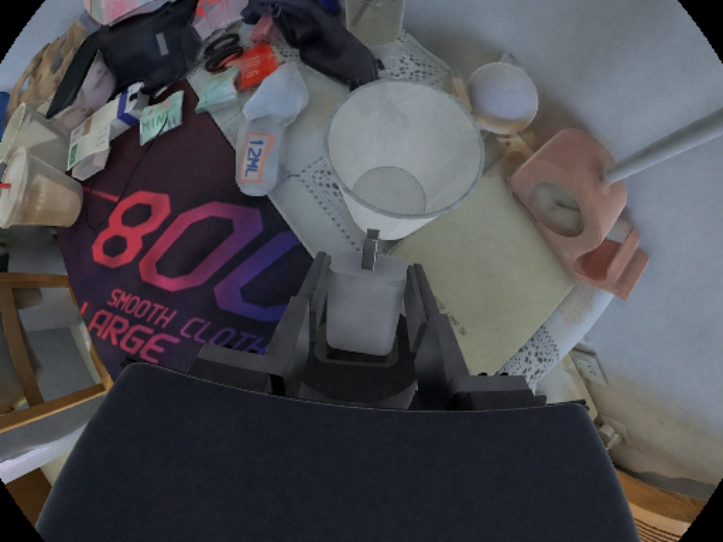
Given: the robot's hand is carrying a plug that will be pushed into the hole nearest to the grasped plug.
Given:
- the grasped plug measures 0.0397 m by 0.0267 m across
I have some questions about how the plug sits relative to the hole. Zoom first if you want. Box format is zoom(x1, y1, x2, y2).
zoom(280, 150, 500, 370)
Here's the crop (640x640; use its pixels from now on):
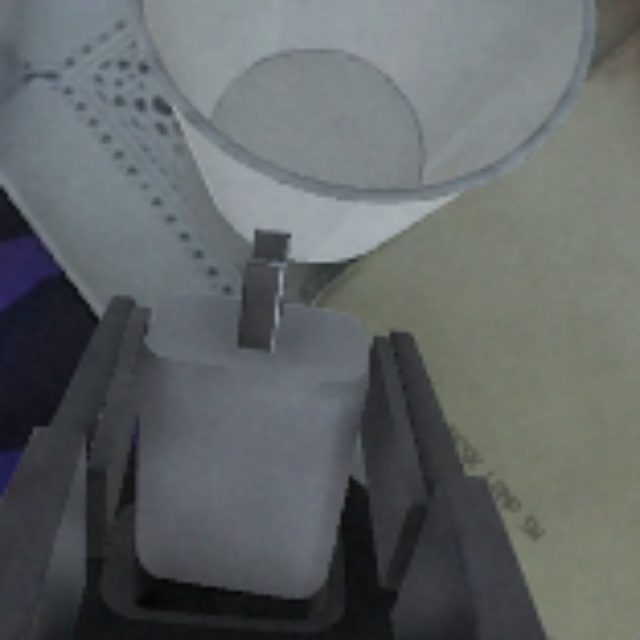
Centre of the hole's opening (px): x=225, y=561
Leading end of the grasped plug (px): x=235, y=549
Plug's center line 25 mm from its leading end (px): x=245, y=458
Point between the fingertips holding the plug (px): x=257, y=359
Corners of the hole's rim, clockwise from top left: x=135, y=505, x=323, y=520, x=328, y=623, x=114, y=606
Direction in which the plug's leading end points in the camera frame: [-0.08, 0.85, 0.52]
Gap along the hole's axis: 6.1 mm
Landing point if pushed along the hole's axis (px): x=233, y=568
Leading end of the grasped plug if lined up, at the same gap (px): x=227, y=542
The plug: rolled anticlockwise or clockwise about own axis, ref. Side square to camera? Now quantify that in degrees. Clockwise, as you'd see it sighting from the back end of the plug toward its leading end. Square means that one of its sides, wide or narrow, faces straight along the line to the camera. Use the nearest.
Clockwise, 3°
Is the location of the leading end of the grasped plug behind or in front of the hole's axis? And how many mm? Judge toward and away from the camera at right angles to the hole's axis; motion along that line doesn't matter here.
In front, 1.9 mm
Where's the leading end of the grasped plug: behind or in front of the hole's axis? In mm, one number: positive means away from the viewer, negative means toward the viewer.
-1.9
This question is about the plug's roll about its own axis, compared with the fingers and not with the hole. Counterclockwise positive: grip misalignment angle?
-6°
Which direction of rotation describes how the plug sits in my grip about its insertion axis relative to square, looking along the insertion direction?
Clockwise
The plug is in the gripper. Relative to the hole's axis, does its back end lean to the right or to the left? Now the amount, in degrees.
Right, 1°
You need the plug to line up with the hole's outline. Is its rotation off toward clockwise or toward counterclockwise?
It's off toward clockwise.
